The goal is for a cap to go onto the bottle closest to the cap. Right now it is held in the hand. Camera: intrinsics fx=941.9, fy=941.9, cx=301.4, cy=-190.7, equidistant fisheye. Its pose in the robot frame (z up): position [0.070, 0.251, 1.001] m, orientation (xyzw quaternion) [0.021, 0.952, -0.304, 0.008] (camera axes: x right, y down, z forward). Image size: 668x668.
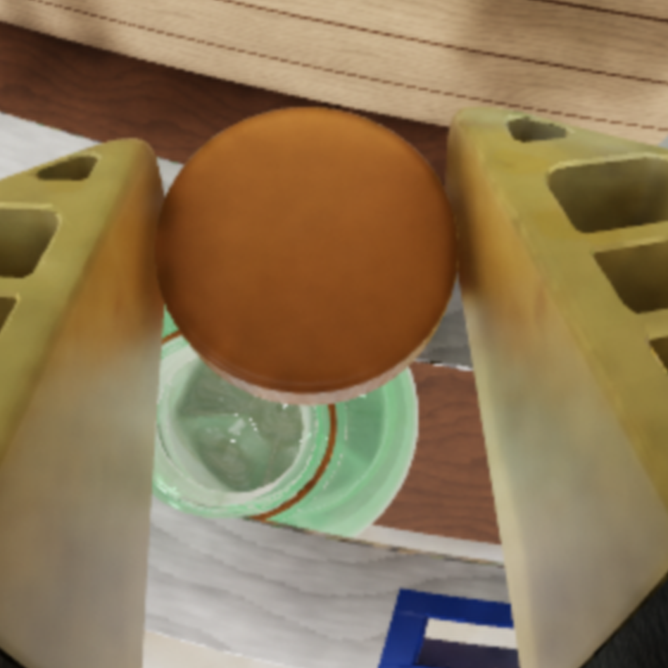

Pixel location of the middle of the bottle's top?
(215, 424)

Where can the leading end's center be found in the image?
(308, 269)

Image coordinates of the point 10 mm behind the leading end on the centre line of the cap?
(306, 248)

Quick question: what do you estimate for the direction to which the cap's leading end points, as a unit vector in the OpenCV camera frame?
[0.03, 0.64, 0.77]

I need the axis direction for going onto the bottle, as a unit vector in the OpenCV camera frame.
[0.03, 0.58, 0.82]

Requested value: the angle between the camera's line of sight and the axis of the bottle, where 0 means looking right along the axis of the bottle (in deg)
7

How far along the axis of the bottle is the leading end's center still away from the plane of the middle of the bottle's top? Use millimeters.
Can't tell exactly from nearly end-on: probably 9 to 23 mm. A look from the side would help.

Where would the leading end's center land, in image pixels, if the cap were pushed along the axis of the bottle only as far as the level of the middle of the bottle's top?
(312, 289)

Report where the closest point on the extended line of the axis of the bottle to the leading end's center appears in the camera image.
(192, 431)

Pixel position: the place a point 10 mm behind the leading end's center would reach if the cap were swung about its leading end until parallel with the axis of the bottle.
(306, 256)

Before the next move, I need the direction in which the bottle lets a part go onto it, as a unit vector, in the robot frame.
[0.00, 0.00, -1.00]

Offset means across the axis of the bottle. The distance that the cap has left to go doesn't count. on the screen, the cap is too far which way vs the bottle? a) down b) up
b

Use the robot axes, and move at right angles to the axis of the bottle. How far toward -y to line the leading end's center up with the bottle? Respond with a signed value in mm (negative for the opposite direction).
-17.7

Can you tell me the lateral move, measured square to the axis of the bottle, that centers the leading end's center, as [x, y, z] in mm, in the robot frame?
[12.6, 17.7, 0.0]

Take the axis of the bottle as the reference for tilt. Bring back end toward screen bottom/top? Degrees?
Toward screen bottom, 5°

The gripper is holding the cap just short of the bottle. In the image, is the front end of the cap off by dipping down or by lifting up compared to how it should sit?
down

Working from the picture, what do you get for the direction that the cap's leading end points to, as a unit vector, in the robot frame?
[0.01, 0.08, -1.00]

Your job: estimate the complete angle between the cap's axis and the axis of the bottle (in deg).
5
